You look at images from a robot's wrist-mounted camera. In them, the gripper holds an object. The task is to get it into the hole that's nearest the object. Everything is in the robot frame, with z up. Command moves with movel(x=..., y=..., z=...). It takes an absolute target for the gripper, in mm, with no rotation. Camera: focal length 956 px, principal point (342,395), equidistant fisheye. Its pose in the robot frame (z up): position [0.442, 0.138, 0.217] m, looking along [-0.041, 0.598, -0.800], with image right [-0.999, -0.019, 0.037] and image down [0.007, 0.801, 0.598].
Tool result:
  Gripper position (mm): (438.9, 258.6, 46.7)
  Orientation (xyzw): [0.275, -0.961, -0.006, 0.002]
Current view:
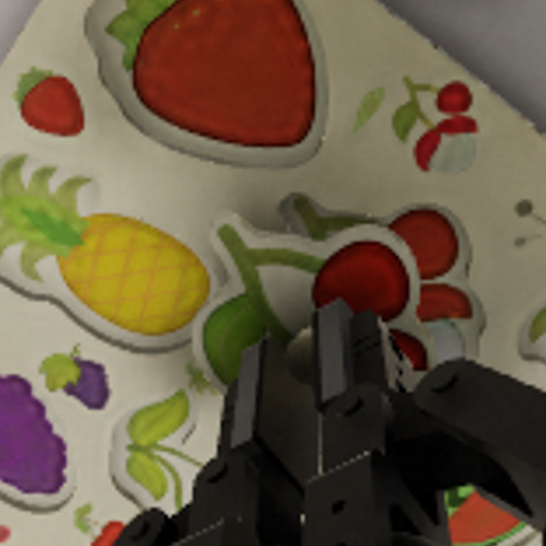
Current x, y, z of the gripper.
(438.9, 258.6, 46.7)

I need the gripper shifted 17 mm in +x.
movel(x=455.9, y=258.6, z=46.7)

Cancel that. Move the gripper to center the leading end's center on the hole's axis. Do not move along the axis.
movel(x=423.5, y=265.1, z=46.7)
